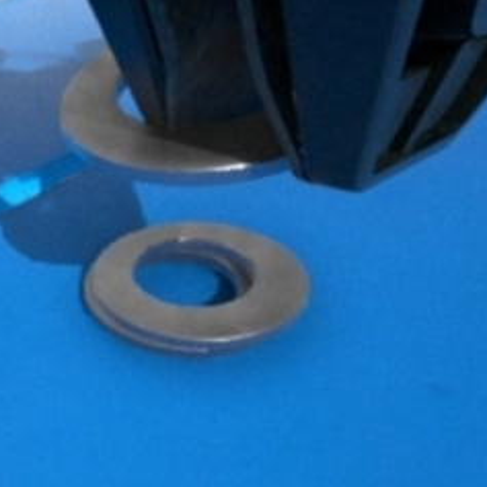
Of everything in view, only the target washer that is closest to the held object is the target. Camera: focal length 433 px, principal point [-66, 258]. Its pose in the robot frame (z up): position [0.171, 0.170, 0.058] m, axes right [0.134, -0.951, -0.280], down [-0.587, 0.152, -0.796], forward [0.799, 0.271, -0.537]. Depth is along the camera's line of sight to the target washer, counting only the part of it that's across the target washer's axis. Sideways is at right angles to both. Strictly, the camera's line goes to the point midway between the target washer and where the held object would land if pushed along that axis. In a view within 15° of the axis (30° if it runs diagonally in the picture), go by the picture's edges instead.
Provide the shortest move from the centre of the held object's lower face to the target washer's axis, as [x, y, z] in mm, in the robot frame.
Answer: [7.2, -2.2, 0.0]
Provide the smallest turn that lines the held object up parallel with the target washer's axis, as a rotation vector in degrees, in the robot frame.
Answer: [3, 13, 0]
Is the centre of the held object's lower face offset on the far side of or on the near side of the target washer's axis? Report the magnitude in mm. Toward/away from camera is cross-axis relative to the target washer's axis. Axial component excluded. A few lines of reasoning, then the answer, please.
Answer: Lower end at [199, 97], target washer at [189, 269]
Gap along the axis ≈ 30.7 mm
Pushed straight on, it lands at [189, 300]
Its miss has a component of 30.9 px to the near side
Scale that way ≈ 4.11 px/mm
Offset = 30.9 / 4.11 = 7.5 mm
=> near side, 7.5 mm
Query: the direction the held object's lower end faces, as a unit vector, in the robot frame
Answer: [0.23, -0.05, -0.97]
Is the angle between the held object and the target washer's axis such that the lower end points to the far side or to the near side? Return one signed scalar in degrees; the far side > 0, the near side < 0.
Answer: +13
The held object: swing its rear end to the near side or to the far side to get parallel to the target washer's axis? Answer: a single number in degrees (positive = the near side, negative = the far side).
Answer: -13
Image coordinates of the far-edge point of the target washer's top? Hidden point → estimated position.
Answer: [192, 218]
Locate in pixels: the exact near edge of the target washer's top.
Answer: [186, 336]
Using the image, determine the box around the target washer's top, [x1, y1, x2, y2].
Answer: [92, 219, 311, 337]
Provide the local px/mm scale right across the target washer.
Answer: 7.1
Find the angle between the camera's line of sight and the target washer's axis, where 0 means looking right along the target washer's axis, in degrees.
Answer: 52 degrees
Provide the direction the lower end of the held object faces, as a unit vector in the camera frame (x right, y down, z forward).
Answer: [0.35, 0.63, 0.69]
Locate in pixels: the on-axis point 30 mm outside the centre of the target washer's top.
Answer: [198, 82]
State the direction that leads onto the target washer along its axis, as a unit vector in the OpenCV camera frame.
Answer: [0.28, 0.80, 0.54]
